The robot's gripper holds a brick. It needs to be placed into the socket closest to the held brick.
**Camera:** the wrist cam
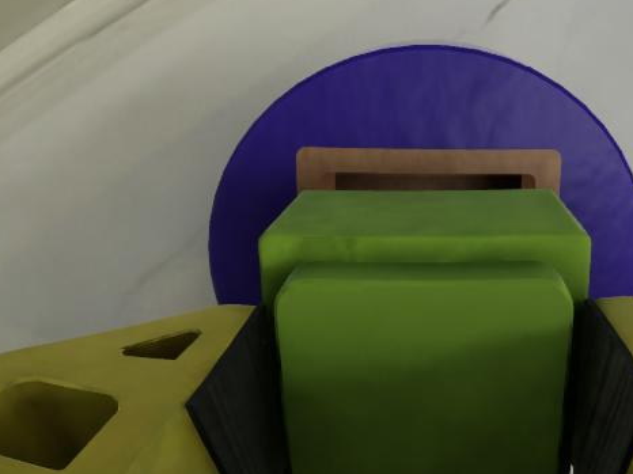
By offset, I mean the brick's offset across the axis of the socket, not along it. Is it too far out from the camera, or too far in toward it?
Too far in toward the camera, 4.0 mm.
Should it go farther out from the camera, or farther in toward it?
Farther out from the camera, 4.0 mm.
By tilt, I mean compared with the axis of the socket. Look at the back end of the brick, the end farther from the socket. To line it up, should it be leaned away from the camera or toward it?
Away
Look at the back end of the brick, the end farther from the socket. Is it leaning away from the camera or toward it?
Toward it
